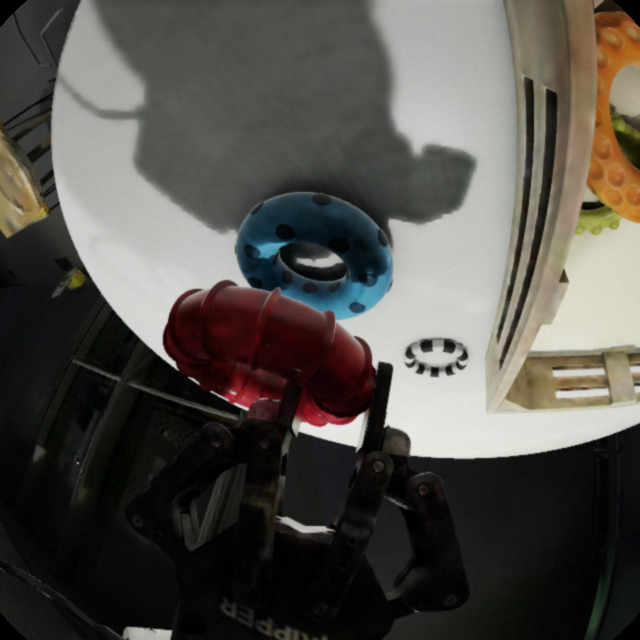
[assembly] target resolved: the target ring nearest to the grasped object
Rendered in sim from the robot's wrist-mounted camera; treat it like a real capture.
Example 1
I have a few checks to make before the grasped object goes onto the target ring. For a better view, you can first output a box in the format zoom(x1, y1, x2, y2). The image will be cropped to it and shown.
zoom(190, 90, 540, 440)
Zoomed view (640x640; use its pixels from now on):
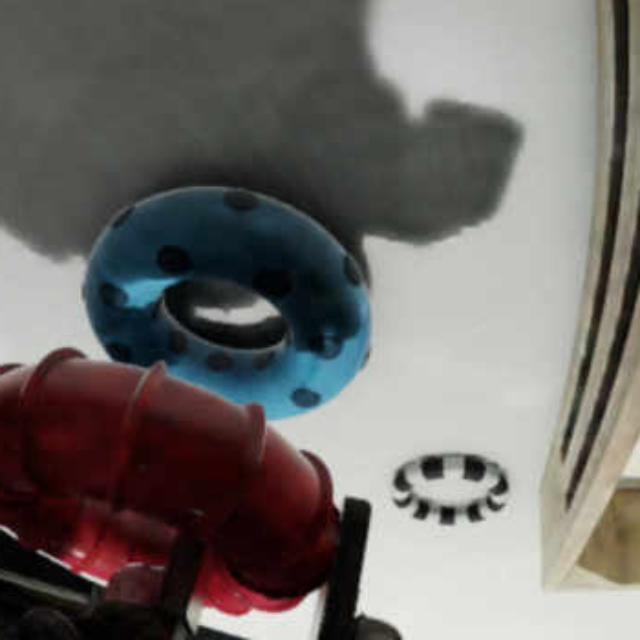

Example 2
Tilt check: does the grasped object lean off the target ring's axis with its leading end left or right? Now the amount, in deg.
1 degree right

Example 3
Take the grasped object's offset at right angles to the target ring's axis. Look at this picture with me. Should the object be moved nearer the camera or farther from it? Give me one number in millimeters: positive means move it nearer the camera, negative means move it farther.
-9.2 mm

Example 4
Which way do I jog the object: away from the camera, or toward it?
away

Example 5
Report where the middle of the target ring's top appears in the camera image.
(212, 352)

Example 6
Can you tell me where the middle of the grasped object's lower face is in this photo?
(158, 456)

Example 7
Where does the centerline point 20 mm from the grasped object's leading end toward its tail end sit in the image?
(133, 525)

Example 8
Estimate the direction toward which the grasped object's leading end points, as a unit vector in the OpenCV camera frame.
[0.24, -0.81, 0.54]

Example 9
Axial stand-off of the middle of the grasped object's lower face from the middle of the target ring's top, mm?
45.5 mm

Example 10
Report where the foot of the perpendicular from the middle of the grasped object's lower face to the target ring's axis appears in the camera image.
(171, 476)

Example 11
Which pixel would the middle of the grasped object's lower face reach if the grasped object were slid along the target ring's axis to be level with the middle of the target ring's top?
(203, 329)

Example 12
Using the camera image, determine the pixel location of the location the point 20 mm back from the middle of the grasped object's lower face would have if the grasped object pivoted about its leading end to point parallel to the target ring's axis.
(135, 526)
